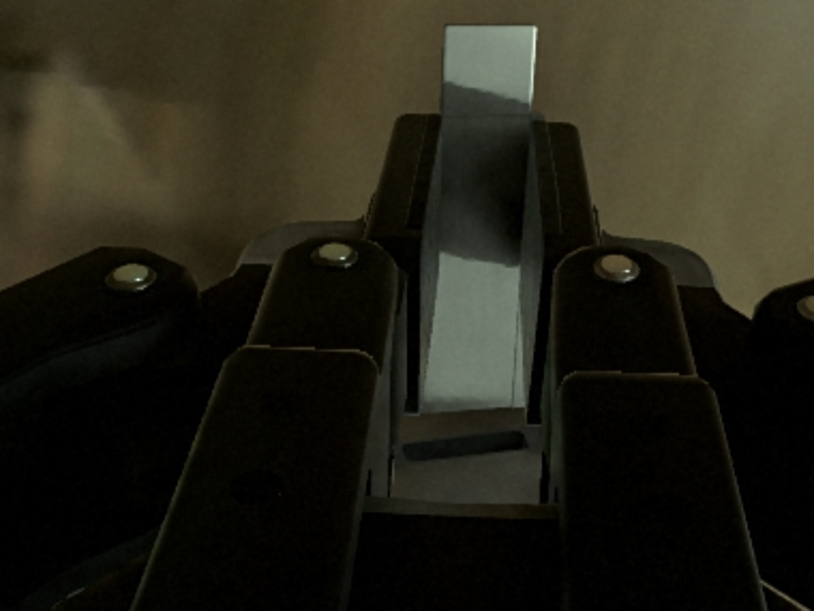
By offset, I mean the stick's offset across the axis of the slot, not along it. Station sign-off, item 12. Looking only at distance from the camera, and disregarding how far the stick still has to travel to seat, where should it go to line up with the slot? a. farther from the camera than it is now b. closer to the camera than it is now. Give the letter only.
b

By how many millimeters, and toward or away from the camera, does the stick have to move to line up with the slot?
5 mm toward the camera.

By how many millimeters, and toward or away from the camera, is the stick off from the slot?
5 mm away from the camera.

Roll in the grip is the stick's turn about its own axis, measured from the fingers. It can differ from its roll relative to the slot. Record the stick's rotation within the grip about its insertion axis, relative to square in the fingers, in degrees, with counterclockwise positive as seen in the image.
+13°

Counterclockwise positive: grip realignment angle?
-13°

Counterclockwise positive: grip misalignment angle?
+13°

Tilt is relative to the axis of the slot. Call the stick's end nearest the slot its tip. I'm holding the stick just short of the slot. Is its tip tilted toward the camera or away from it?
Toward the camera.
